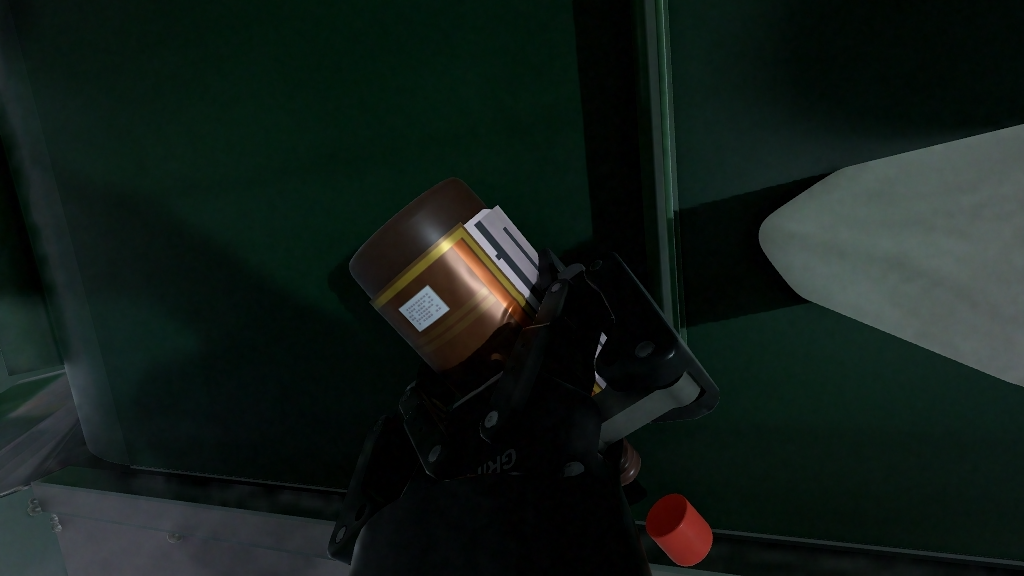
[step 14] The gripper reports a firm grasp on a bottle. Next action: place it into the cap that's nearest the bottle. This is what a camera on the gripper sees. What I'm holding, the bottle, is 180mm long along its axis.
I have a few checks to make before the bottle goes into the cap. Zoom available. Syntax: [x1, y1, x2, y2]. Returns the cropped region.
[570, 400, 720, 550]
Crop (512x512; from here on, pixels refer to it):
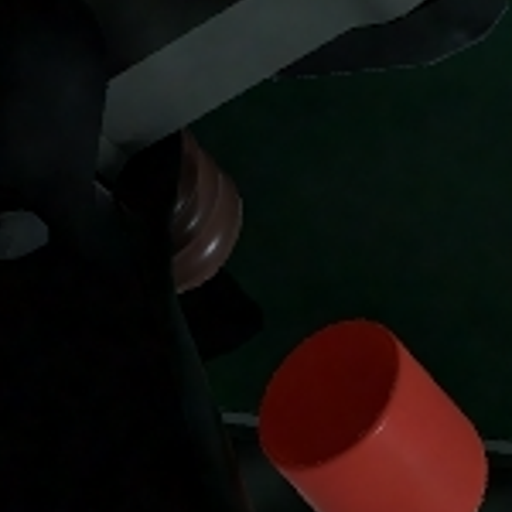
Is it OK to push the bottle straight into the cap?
No. Tilt the bottle's back end 14.3° away from the camera, pivoting on its leading end. Move the bottle 8.8 mm toward the camera. Then guide it straight in.
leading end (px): [183, 234]
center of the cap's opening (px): [326, 390]
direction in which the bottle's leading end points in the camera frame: [0.64, 0.74, 0.19]
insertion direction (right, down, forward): [0.67, 0.74, -0.06]
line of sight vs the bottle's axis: 50.2°
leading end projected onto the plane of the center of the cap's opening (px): [301, 366]
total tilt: 14.3°
